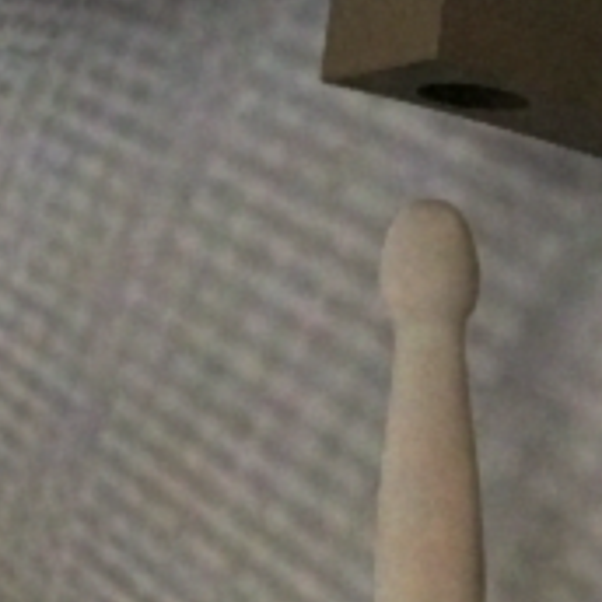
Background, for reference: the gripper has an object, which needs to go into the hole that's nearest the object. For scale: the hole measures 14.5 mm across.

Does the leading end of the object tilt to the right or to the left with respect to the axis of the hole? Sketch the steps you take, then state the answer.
Leading end at (429, 199)
30 mm back along its center line: (430, 417)
If it were straight, that would be at (405, 414)
The difference has a component of 25.1 px to the right
At about 7.35 px/mm, that's 25.1 / 7.35 = 3.4 mm
Its rear end leans asin(3.4 / 30) = 7° that way, so its leading end points to the left
So: Left

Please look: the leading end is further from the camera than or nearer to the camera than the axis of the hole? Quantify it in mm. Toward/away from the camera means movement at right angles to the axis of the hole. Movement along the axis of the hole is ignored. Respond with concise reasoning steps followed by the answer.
Leading end at (429, 199), hole at (473, 97)
Gap along the axis ≈ 13.3 mm
Pushed straight in, it lands at (440, 106)
Its miss has a component of 12.8 px further from the camera
Scale that way ≈ 1.56 px/mm
Offset = 12.8 / 1.56 = 8.2 mm
So: 8.2 mm further

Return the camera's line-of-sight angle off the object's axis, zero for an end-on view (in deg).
79
